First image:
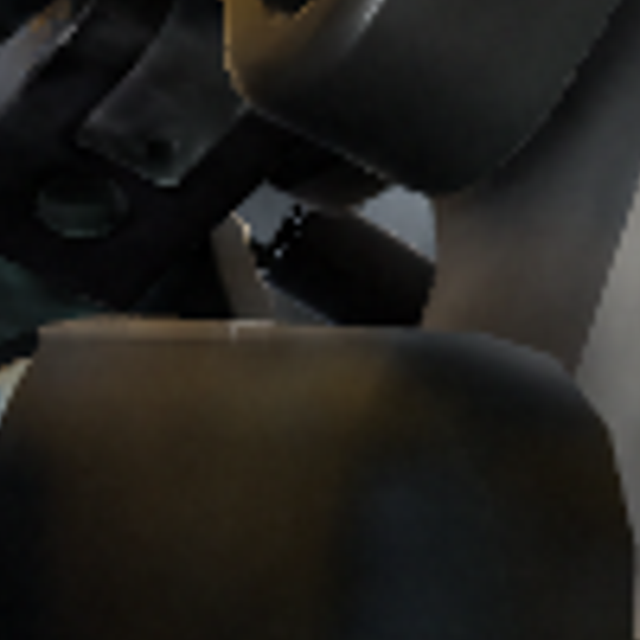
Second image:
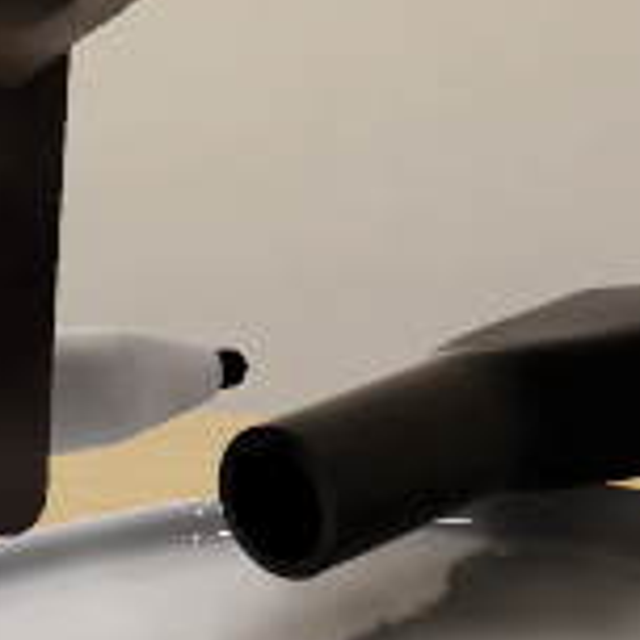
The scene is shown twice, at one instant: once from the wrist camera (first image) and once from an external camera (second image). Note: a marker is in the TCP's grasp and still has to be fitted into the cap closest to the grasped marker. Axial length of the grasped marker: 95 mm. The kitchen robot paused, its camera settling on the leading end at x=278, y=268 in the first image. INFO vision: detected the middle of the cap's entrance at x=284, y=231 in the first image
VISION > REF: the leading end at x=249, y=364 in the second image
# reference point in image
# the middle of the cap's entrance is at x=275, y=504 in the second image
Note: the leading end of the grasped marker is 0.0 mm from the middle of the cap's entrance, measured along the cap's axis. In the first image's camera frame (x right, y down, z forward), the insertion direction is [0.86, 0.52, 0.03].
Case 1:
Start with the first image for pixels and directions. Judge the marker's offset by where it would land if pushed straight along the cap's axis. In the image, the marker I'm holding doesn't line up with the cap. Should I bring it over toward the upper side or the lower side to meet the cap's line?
upper
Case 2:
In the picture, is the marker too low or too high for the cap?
It's too low in the picture.
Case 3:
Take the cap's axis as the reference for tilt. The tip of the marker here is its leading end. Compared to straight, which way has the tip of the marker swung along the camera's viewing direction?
Away from the camera
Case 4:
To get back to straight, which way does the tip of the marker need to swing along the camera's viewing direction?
Toward the camera
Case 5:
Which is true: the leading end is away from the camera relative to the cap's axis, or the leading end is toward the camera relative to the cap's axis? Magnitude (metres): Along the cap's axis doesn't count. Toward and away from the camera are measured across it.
Toward, 0.008 m
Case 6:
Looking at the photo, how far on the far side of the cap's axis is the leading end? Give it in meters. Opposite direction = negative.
-0.008
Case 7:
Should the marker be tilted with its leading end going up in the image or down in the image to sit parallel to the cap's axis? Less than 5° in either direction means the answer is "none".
none
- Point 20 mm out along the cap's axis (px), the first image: x=91, y=113
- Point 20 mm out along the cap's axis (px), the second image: x=37, y=603
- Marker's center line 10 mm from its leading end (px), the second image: x=128, y=382
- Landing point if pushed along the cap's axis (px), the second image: x=249, y=364
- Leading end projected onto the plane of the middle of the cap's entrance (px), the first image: x=278, y=268
